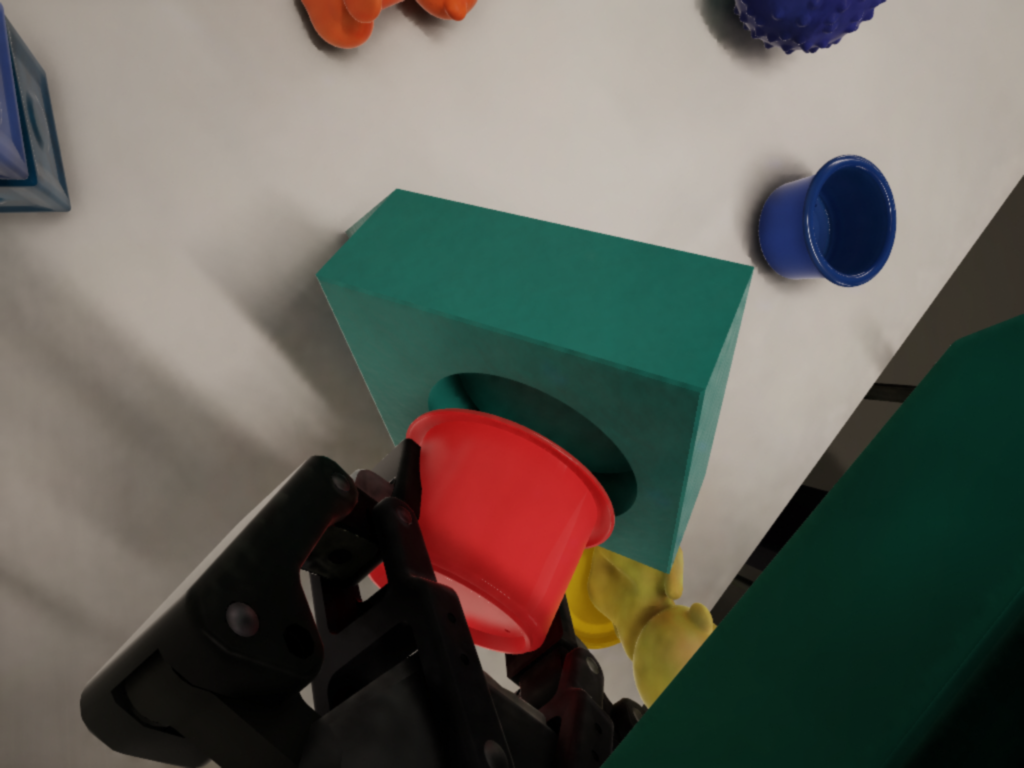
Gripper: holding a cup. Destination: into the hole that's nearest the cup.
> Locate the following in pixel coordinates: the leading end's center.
[509, 479]

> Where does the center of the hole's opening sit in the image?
[527, 452]

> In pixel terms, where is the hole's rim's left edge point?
[428, 396]

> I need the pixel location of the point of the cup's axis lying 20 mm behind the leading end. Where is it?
[481, 533]

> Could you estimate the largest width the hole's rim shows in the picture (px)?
232

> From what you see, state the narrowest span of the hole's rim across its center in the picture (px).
105

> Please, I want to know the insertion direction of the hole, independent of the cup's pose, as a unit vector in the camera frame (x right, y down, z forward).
[0.45, -0.73, 0.52]

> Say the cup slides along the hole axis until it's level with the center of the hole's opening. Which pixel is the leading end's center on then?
[525, 450]

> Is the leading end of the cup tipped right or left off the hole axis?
left

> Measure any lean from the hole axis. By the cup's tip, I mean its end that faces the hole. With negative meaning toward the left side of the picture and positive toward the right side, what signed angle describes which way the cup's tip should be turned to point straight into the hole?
+1.9°

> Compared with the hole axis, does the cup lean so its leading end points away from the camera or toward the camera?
away

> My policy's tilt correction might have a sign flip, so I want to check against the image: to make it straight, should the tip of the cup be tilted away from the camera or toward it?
The tip should be tilted toward the camera.

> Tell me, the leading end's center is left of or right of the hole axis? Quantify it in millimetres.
0.8 mm left
